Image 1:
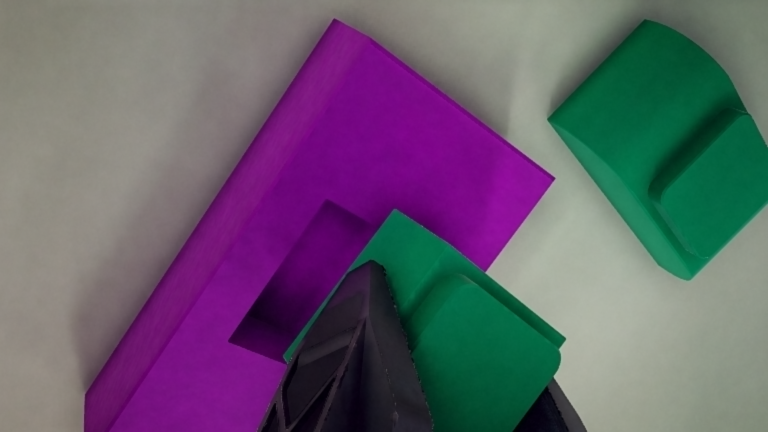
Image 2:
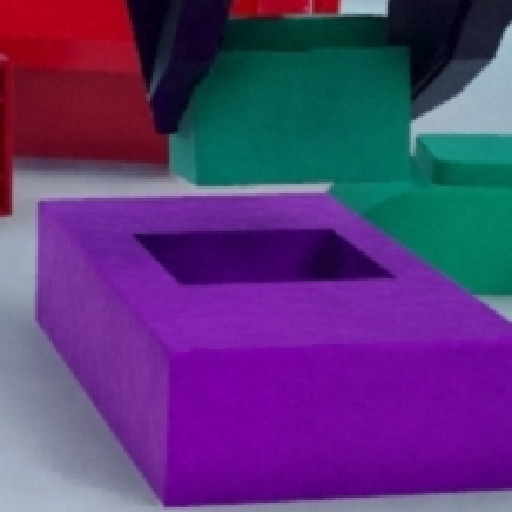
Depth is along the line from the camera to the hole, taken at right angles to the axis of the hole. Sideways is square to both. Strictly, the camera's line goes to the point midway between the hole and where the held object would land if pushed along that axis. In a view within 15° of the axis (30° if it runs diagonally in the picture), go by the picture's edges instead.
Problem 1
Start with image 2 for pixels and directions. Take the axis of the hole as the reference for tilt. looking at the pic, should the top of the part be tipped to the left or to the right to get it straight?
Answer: right
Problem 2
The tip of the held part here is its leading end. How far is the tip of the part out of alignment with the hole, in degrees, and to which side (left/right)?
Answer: 3 degrees, right
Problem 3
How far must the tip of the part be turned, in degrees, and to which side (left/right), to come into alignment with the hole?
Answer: 3 degrees, left
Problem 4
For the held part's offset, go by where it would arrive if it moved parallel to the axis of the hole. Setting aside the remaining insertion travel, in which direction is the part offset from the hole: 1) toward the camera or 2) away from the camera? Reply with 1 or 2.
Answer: 2
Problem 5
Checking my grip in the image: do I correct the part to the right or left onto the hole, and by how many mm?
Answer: Left, 3.3 mm
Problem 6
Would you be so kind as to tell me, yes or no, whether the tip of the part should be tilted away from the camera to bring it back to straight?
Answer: Yes
